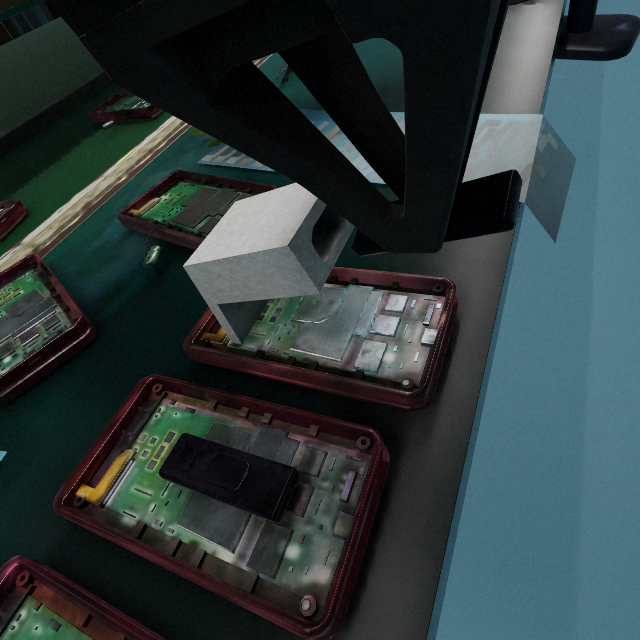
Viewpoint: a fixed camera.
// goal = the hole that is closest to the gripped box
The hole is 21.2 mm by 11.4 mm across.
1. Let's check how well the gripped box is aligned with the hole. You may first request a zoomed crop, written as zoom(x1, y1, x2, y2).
zoom(200, 90, 530, 420)
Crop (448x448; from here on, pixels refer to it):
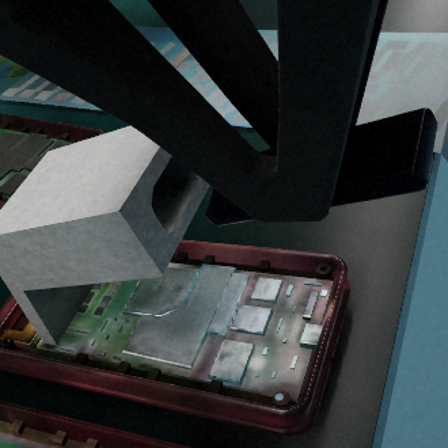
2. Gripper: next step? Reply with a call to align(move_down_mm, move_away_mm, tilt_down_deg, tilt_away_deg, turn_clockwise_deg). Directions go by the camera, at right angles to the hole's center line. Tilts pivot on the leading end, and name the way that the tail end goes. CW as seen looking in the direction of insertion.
align(-2.9, 1.0, 1, 5, 12)
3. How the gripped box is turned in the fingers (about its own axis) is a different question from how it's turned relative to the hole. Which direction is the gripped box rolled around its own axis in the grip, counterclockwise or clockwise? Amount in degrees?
Counterclockwise, 6.0 deg
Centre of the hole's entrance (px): (174, 189)
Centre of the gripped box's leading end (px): (217, 194)
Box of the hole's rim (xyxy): [151, 152, 197, 232]
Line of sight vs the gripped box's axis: 54.2 deg
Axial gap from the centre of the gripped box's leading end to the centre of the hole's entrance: 11.9 mm
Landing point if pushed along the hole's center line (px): (174, 202)
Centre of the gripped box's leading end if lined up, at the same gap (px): (217, 180)
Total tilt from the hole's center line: 5.5 deg
